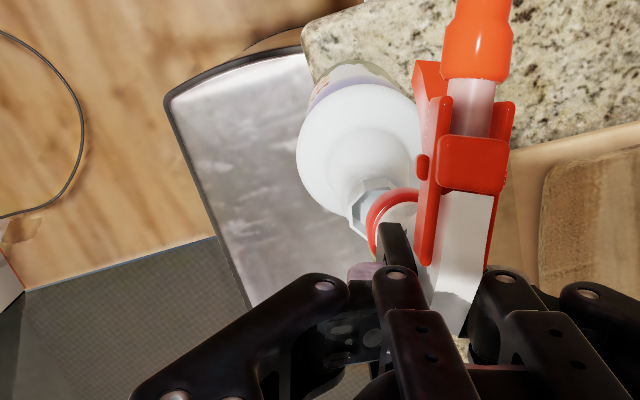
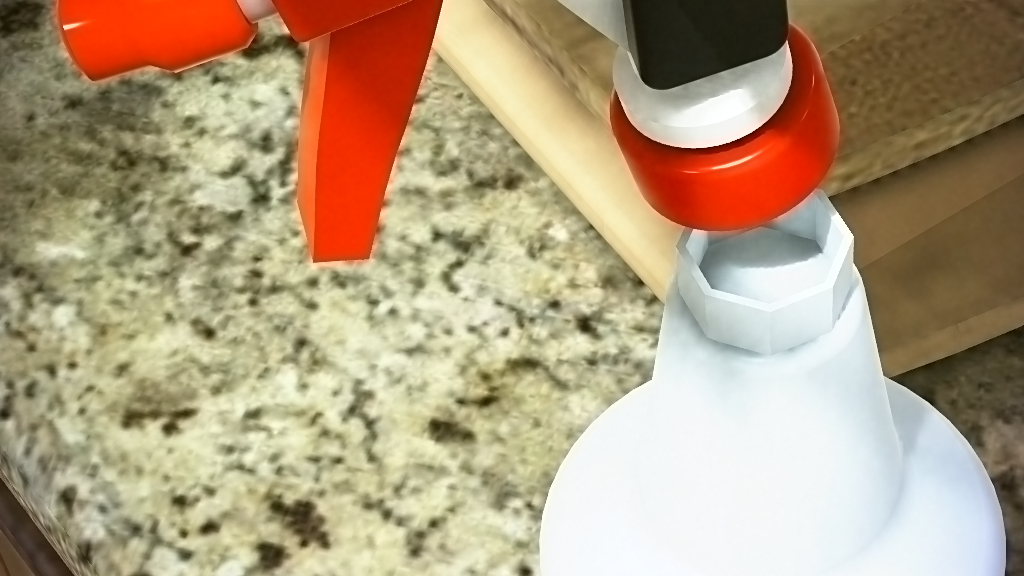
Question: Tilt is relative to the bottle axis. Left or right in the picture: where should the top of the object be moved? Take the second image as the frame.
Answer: Right
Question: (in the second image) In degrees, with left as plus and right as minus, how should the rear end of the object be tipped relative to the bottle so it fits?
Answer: -12°
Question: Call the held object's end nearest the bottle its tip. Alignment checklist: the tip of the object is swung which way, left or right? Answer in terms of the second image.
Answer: right
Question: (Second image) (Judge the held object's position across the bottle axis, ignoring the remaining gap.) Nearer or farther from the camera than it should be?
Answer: farther
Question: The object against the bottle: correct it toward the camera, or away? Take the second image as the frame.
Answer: toward the camera
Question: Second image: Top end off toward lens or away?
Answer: toward
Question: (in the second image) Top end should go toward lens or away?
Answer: away
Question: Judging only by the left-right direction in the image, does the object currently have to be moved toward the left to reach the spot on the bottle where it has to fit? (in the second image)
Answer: No
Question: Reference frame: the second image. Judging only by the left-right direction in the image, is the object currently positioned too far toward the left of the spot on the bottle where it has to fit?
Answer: Yes
